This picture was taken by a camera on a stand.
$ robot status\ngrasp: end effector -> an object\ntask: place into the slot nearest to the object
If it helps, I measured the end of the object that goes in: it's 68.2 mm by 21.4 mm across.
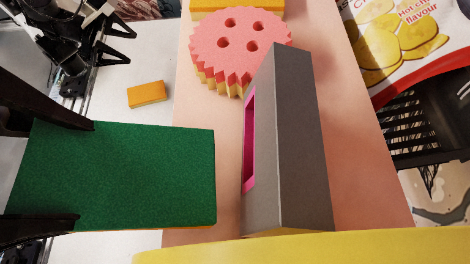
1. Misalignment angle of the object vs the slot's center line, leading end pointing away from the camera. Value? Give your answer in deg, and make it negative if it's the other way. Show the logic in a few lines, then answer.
If it were straight, the object would be seen about 80° from end-on
It's seen about 77° from end-on
Its rear end leans 80 - 77 = 3° toward the camera, so its leading end points away from the camera
Final answer: 3
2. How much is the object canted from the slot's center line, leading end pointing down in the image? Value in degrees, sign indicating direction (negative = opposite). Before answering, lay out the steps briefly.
Leading end at (212, 177)
50 mm back along its center line: (139, 176)
If it were straight, that would be at (140, 168)
The difference has a component of 7.3 px down in the image
At about 1.51 px/mm, that's 7.3 / 1.51 = 4.8 mm
Its rear end leans asin(4.8 / 50) = 6° that way, so its leading end points up in the image
Final answer: -6
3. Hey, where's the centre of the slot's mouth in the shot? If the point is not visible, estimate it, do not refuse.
(248, 137)
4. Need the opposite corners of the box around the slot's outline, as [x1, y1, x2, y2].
[243, 93, 254, 184]
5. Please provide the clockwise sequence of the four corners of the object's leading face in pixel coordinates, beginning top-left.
(214, 129), (217, 225), (210, 228), (208, 140)
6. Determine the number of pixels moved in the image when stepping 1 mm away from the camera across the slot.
0.4
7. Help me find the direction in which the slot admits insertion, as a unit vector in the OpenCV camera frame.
[0.96, 0.17, 0.23]
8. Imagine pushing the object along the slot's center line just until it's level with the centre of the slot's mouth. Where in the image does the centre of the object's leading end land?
(243, 181)
